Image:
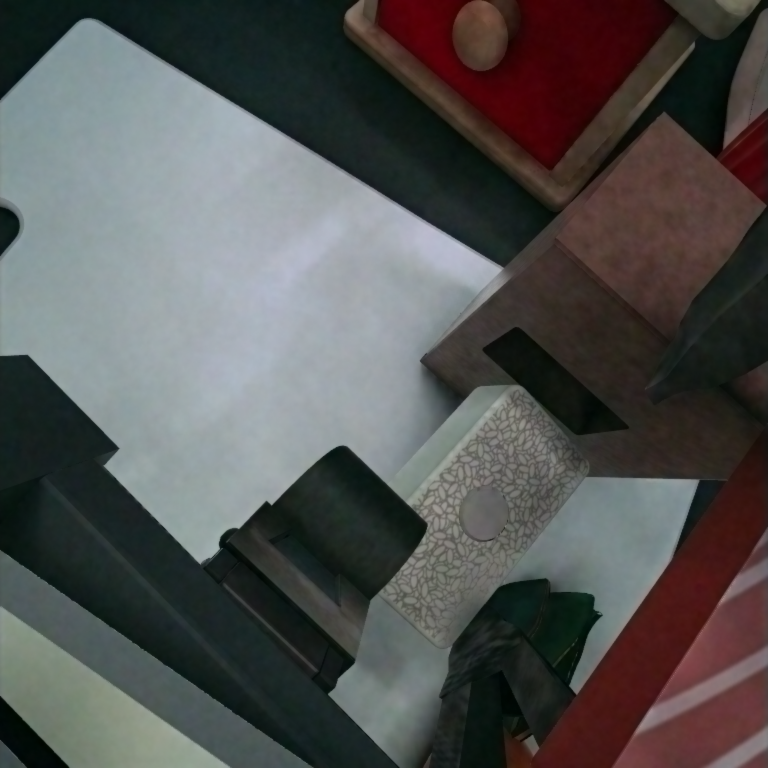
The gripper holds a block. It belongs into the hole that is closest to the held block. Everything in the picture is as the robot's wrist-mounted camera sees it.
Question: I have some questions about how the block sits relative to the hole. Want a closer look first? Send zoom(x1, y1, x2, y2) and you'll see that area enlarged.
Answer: zoom(280, 280, 680, 680)
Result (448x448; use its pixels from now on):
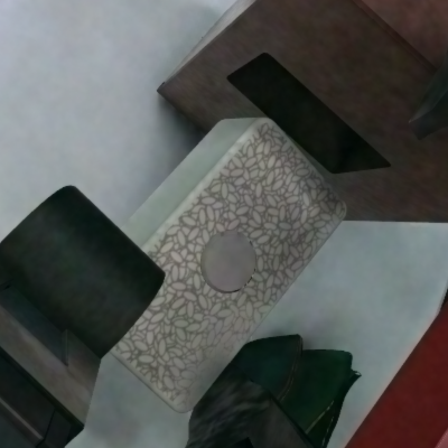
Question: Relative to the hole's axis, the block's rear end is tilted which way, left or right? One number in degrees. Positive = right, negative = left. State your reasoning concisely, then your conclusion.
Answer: Leading end at x=286, y=159
50 mm back along its center line: x=177, y=292
If it were straight, that would be at x=182, y=296
The difference has a component of 6.6 px left
At about 3.86 px/mm, that's 6.6 / 3.86 = 1.7 mm
Its rear end leans asin(1.7 / 50) = 2° that way, so its leading end points right
So: -2
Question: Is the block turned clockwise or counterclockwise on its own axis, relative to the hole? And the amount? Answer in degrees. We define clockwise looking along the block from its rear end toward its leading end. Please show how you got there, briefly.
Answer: Across its leading end, its midline runs from x=246, y=114 to x=324, y=201
Matched to the hole, that would run from x=240, y=115 to x=331, y=202
So it's rolled about 11° clockwise
So: clockwise, 11°
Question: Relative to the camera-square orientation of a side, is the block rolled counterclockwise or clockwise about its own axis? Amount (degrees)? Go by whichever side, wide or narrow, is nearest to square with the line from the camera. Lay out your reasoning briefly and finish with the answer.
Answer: Across its leading end, its midline runs from x=246, y=114 to x=324, y=201
Square to the camera, that would run from x=235, y=120 to x=340, y=200
So it's rolled about 28° clockwise
So: clockwise, 28°
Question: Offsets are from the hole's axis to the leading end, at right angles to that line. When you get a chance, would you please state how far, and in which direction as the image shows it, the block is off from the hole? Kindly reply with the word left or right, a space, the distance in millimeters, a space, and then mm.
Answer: right 3.4 mm
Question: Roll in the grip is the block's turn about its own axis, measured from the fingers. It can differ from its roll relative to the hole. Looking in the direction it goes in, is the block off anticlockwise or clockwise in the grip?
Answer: clockwise
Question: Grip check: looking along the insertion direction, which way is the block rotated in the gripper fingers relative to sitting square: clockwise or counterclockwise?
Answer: Clockwise
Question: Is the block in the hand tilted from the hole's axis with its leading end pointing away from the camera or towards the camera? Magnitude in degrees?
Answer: towards, 1°
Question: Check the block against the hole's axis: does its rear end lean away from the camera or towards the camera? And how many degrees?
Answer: away, 1°
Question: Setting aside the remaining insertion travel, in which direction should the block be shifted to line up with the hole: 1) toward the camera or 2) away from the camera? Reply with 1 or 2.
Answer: 1
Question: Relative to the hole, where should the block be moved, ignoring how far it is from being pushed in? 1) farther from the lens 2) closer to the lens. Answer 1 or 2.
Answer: 2
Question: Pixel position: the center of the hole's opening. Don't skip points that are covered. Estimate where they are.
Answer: x=301, y=118
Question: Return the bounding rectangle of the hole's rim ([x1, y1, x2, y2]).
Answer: [224, 50, 393, 174]
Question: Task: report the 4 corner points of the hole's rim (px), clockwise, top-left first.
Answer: x=224, y=77, x=265, y=50, x=393, y=166, x=331, y=174
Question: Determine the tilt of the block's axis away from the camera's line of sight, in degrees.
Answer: 68°
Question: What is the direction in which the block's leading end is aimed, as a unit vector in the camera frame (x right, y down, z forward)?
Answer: [0.67, -0.71, 0.23]
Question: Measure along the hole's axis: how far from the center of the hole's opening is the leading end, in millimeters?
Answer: 8.9 mm
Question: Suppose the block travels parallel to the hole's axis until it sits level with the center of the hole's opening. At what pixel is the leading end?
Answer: x=303, y=137
